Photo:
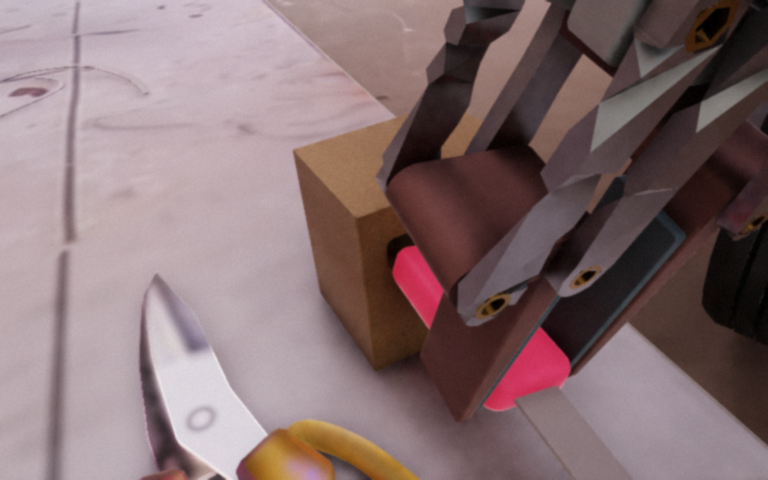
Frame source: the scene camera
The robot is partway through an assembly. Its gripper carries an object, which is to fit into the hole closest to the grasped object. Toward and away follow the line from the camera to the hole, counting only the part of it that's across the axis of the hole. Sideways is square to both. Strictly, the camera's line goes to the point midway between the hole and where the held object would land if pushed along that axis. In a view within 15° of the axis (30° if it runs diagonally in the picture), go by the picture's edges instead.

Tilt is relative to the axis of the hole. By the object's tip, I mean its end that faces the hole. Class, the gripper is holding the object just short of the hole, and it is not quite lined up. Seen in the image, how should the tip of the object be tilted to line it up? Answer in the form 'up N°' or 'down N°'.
down 5°

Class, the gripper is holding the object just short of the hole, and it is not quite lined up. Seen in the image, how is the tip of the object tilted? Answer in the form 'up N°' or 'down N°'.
up 5°

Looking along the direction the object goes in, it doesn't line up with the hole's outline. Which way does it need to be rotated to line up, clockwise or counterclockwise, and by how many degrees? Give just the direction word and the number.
counterclockwise 15

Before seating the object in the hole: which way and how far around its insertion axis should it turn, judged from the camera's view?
counterclockwise 15°

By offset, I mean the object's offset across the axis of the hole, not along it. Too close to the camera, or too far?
Too far.

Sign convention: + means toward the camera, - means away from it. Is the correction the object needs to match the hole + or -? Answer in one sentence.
The correction is +.

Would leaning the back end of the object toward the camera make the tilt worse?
No

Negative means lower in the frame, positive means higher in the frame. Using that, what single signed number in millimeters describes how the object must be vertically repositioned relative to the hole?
+3.0 mm
